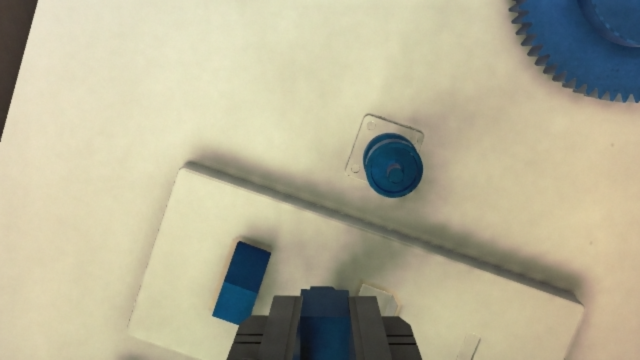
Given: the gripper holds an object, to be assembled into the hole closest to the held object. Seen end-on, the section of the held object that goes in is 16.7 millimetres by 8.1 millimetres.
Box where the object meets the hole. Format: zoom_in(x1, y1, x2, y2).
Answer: zoom_in(210, 110, 460, 360)
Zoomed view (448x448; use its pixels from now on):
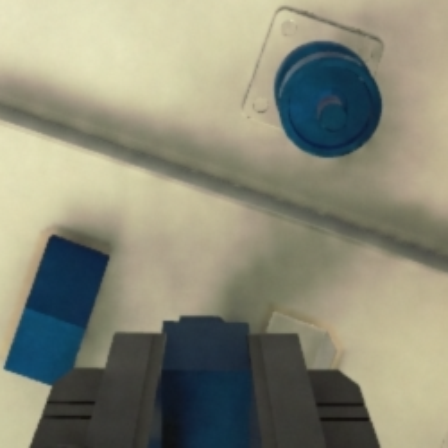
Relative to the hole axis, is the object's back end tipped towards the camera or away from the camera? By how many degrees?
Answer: 0.1° away
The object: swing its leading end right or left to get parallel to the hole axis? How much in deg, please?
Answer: 0.5° right
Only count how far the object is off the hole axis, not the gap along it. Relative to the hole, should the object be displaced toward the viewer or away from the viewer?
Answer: Away from the viewer
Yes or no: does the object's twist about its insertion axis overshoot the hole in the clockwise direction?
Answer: No
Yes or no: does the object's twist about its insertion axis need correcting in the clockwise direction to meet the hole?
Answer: Yes
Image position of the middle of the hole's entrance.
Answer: (286, 382)
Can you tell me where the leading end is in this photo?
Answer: (206, 369)
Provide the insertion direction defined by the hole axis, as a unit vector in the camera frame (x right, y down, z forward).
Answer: [0.02, -0.18, 0.98]
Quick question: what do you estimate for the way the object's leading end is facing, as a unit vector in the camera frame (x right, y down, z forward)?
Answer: [0.01, -0.19, 0.98]
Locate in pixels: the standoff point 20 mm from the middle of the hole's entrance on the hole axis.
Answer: (294, 441)
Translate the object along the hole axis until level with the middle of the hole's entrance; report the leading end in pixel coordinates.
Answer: (206, 353)
